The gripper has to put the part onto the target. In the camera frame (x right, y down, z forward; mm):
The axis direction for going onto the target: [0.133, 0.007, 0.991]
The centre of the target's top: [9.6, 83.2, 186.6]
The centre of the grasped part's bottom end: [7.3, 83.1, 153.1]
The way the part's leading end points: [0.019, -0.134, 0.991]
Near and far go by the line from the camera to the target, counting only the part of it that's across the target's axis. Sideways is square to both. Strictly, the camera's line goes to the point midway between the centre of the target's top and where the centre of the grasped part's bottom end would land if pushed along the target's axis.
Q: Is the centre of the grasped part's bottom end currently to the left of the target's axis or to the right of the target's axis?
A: Right

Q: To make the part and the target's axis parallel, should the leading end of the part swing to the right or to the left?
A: Right

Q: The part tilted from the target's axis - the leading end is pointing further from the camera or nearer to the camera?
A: Nearer
